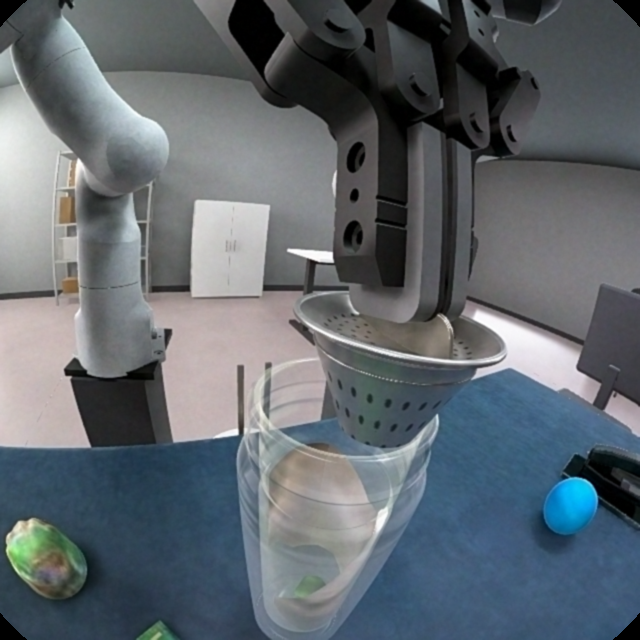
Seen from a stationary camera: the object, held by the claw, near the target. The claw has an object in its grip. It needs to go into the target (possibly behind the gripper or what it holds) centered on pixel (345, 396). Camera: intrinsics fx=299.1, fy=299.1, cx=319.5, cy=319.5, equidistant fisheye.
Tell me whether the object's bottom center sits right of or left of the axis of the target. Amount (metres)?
right, 0.0097 m
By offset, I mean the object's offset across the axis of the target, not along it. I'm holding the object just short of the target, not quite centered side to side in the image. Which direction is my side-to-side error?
Rightward.
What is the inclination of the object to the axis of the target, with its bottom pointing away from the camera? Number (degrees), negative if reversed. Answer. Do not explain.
-1
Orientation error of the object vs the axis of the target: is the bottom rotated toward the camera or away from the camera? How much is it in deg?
toward, 1°
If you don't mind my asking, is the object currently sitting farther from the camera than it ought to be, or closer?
closer
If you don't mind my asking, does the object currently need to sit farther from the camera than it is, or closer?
farther
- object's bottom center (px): (377, 422)
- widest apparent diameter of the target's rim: 171 px
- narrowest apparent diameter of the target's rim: 91 px
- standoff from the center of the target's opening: 0.0018 m
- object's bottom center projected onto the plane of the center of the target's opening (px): (375, 427)
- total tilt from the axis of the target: 1°
